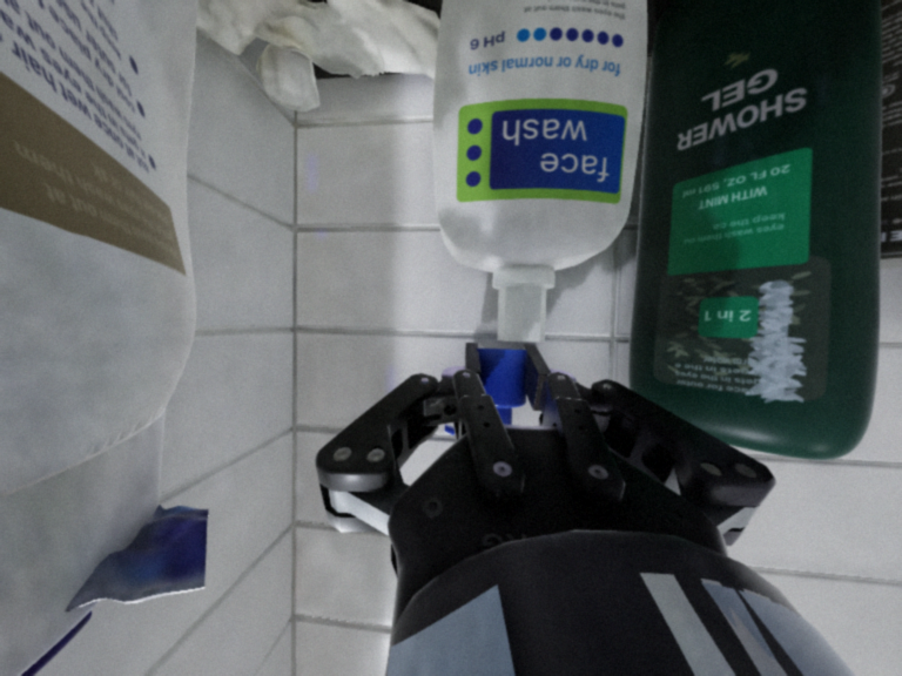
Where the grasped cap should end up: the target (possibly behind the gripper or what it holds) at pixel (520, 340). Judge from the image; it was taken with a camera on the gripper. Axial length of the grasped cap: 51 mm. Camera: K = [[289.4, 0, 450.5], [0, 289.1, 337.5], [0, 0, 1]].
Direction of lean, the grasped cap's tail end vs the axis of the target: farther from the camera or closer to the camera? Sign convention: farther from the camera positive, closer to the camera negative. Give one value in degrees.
-4
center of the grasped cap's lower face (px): (500, 349)
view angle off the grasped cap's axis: 90 degrees
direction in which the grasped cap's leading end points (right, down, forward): [0.03, -1.00, 0.04]
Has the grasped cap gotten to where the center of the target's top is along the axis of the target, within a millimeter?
no
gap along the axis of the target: 5.4 mm
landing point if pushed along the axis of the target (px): (501, 339)
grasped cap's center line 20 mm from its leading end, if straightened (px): (499, 383)
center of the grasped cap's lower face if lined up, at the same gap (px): (520, 350)
